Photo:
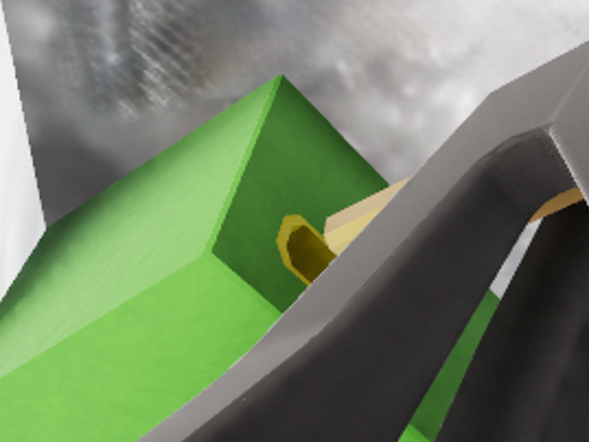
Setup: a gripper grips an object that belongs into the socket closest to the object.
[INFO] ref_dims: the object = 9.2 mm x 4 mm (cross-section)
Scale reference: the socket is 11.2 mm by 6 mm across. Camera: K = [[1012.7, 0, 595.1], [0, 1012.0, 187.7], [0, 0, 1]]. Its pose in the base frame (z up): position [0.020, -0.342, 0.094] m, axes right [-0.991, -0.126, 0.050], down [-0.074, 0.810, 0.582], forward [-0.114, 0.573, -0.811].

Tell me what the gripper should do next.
Swing the object's back end 4° toward the top of the picture and 5° further from the camera, pivoting on its leading end. Twist it 9° clockwise, as seen from its back end. Then push it straight in.
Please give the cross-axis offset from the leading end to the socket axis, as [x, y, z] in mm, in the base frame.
[-0.1, 0.2, 0.5]
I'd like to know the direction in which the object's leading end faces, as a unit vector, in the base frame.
[0.77, 0.63, -0.10]
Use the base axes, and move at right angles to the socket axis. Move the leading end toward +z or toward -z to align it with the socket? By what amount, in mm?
0.5 mm +z
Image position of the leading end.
(359, 253)
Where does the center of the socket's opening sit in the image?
(331, 274)
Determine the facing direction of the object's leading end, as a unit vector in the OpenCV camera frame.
[-0.85, 0.39, 0.36]
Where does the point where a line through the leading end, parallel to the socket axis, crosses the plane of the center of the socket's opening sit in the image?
(330, 270)
